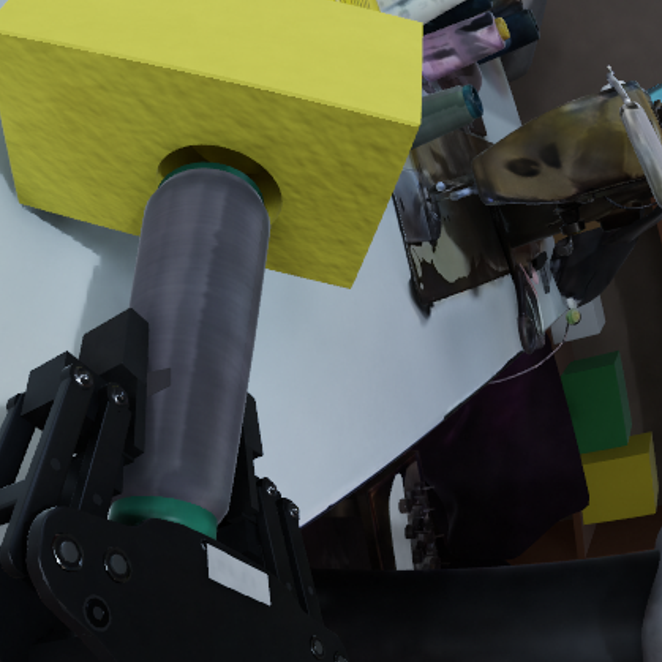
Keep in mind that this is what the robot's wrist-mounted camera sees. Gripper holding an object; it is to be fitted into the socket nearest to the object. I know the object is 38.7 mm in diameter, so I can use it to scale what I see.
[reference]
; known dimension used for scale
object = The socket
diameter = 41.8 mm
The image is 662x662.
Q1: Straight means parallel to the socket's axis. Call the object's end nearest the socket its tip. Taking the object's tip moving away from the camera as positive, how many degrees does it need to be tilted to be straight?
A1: -10°

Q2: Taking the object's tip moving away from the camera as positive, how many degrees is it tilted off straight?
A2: 10°

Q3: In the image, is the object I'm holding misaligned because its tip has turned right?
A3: No

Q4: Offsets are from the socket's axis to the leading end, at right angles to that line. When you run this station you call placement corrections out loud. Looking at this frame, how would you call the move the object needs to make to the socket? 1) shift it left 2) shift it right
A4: 2

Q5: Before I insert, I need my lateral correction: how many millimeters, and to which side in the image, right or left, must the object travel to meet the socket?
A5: 1.2 mm, right
